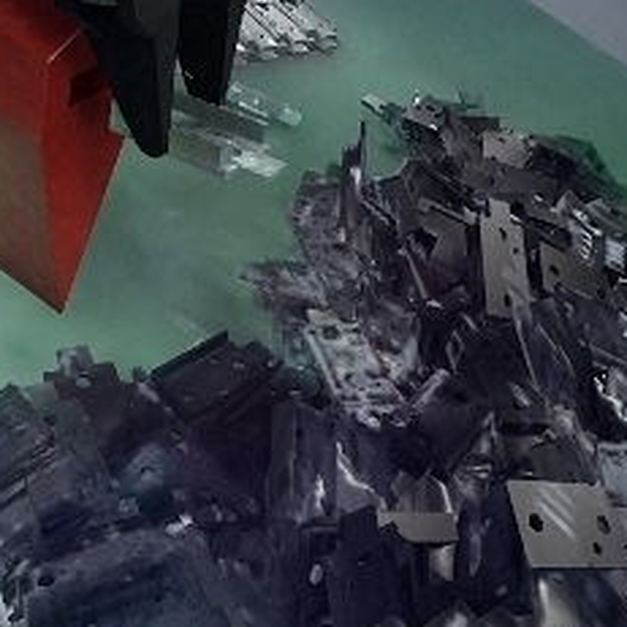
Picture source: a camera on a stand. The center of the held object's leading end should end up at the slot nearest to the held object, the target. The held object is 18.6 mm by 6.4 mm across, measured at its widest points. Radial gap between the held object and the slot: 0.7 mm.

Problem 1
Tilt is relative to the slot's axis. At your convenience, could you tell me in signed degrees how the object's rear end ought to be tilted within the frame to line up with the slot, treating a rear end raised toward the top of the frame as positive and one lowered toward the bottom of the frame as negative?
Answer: -8°
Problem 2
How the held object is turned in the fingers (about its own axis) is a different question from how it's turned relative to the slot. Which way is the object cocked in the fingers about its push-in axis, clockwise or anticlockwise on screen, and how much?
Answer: clockwise, 8°
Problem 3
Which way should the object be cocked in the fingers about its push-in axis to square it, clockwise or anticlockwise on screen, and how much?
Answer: anticlockwise, 8°
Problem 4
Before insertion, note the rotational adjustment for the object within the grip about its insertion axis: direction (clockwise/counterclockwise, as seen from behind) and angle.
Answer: Counterclockwise, 8°
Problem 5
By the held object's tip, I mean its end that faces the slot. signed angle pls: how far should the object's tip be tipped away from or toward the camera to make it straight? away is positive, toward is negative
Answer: -6°
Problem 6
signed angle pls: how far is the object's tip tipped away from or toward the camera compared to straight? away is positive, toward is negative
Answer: +6°
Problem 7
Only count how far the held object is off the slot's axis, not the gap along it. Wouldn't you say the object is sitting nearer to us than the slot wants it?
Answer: No
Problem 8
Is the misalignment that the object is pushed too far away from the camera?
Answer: Yes
